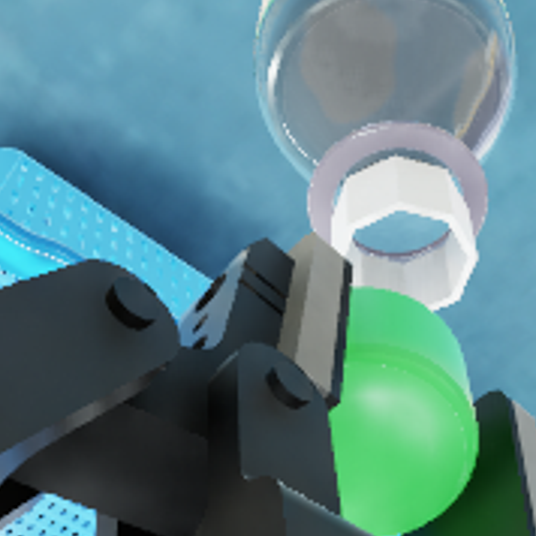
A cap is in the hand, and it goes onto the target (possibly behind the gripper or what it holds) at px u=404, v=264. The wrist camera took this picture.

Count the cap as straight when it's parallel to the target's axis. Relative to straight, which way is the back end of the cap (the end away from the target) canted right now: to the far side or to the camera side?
Camera side
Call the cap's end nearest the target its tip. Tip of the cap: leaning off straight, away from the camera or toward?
Away
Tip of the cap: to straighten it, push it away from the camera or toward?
Toward
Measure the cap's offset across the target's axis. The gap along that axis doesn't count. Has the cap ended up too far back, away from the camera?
No
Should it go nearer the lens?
No
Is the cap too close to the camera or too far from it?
Too close
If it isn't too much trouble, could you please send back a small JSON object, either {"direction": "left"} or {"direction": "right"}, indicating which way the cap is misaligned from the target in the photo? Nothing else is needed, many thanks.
{"direction": "left"}
